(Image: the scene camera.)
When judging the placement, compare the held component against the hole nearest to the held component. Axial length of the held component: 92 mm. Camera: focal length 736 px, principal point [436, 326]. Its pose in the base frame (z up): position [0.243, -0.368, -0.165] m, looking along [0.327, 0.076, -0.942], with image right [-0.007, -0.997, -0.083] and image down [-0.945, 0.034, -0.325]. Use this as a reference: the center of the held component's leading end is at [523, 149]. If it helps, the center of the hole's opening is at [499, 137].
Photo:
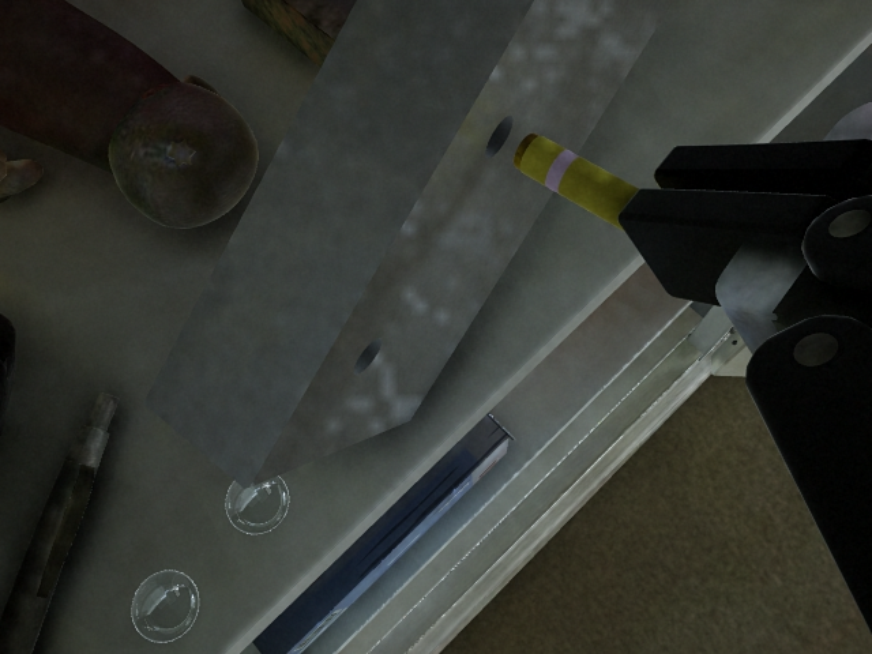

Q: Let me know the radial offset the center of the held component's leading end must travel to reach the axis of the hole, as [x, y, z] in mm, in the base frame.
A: [-0.3, 0.2, -0.1]
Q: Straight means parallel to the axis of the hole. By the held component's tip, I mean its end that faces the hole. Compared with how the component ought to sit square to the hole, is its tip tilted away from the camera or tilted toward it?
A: Away from the camera
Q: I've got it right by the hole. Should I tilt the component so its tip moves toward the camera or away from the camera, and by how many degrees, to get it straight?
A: Tip toward the camera, 6°
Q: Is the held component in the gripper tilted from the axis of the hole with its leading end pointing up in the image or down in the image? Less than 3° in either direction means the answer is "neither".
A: neither
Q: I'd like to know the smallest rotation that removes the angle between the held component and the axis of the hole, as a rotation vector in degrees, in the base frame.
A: [5, -4, 1]
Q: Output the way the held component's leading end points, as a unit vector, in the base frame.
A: [0.63, 0.77, -0.10]
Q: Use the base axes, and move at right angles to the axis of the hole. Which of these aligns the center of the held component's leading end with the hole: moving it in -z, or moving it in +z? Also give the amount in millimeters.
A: 0 mm
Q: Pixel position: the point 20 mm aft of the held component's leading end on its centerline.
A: [608, 197]
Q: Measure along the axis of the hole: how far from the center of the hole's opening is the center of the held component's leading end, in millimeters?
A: 6 mm
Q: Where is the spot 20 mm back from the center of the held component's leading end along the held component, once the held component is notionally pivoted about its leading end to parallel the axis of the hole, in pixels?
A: [609, 200]
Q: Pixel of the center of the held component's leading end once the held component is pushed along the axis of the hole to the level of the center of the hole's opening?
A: [500, 135]
